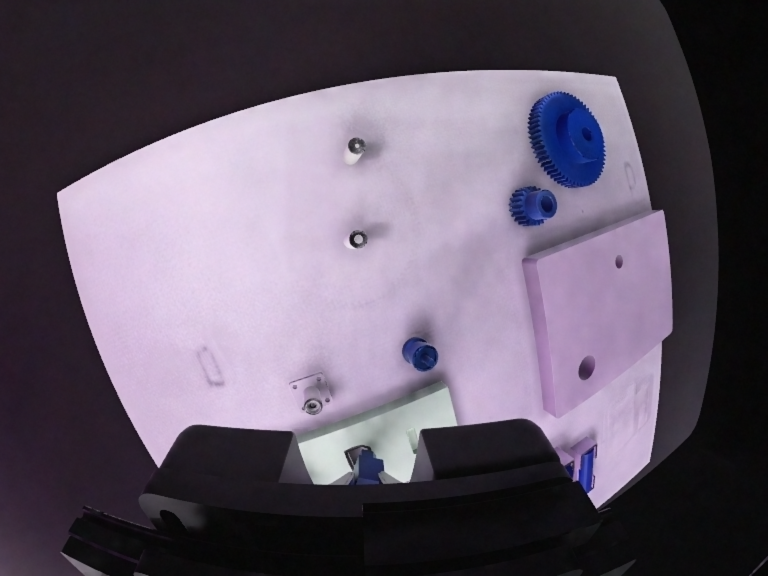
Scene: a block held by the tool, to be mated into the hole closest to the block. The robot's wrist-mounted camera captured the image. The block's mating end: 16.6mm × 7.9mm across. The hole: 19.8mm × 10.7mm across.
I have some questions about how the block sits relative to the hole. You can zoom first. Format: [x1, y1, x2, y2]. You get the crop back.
[320, 410, 420, 510]
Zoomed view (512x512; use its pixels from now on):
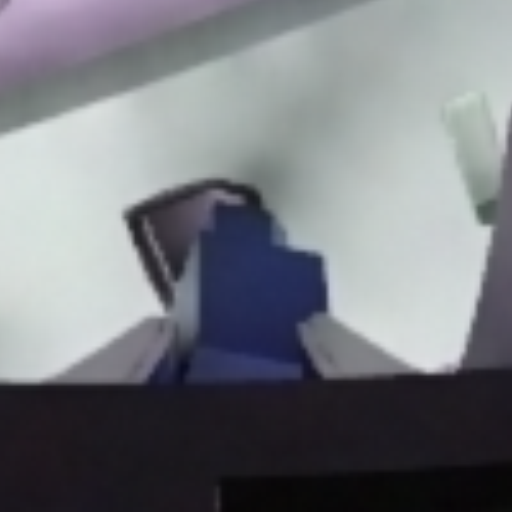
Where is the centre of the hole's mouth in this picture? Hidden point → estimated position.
(218, 269)
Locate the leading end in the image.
(231, 272)
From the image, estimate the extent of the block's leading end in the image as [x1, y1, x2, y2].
[173, 200, 284, 334]
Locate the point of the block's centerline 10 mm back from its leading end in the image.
(232, 333)
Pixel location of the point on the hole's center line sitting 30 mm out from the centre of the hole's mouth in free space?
(287, 452)
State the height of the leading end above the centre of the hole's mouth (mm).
5
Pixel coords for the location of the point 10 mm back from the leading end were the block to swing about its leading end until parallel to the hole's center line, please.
(253, 330)
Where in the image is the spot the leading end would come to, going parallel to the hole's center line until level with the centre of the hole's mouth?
(220, 244)
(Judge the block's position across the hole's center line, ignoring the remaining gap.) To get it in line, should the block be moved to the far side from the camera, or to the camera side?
To the far side from the camera, 3 mm.
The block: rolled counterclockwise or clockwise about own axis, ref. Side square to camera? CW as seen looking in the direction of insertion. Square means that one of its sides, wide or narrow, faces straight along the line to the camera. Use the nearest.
clockwise
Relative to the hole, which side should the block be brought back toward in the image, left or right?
Left
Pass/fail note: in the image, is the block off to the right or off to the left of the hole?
Off to the right
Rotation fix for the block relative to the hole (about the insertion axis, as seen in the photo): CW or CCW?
CCW
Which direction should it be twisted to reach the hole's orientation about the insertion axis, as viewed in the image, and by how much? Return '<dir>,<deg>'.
counterclockwise,33
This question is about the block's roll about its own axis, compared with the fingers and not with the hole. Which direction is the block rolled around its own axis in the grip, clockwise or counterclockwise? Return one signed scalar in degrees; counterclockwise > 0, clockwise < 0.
-17
